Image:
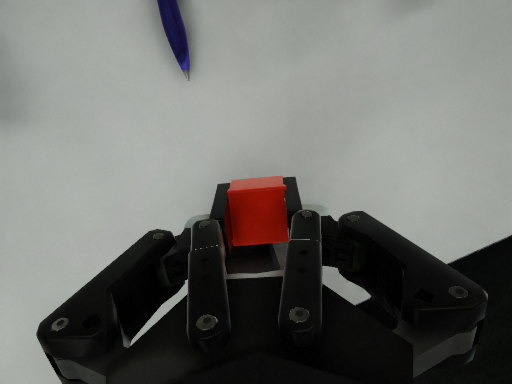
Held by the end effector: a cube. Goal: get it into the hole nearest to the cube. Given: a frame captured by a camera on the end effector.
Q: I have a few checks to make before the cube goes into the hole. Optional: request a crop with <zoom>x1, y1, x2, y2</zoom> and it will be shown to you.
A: <zoom>190, 180, 380, 370</zoom>
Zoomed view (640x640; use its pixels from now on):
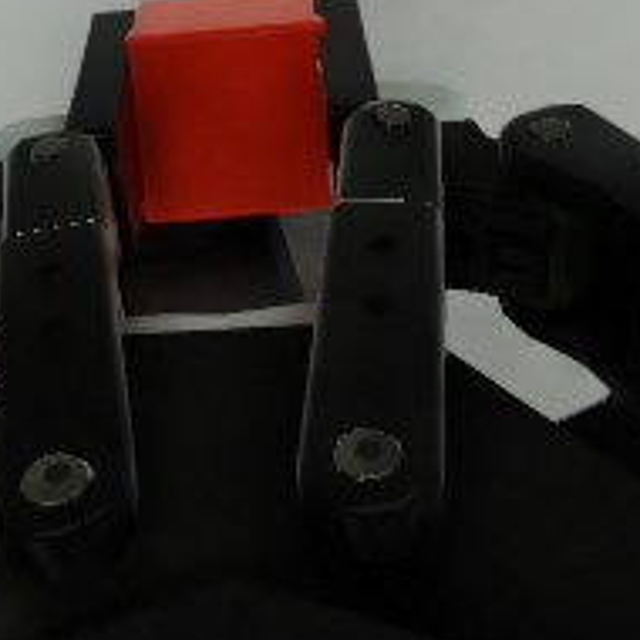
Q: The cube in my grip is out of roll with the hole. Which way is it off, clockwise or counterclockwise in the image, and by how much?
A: Clockwise, by 10°.
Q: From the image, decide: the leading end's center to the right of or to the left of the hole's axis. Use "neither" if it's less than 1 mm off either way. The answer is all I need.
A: right
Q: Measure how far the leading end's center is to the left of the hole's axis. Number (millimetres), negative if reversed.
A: -11.3
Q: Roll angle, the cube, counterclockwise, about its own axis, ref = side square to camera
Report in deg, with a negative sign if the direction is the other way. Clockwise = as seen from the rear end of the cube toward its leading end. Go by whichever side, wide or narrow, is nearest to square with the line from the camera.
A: -2
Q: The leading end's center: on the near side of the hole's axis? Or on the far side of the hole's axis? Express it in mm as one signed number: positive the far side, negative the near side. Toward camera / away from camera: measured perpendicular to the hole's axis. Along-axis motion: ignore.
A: -7.6
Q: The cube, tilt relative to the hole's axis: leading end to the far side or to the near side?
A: near side
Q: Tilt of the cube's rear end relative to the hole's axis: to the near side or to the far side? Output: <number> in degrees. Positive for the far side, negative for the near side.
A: 19
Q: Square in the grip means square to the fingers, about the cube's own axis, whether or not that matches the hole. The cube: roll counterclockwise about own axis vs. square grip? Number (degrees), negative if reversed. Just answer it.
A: 1
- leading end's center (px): (242, 185)
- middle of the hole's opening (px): (183, 251)
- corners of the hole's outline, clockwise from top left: (72, 207), (262, 171), (307, 301), (89, 344)
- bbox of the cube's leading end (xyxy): [143, 149, 342, 227]
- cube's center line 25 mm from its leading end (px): (227, 35)
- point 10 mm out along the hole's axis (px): (176, 207)
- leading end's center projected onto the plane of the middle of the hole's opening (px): (251, 273)
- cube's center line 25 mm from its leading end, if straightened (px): (229, 56)
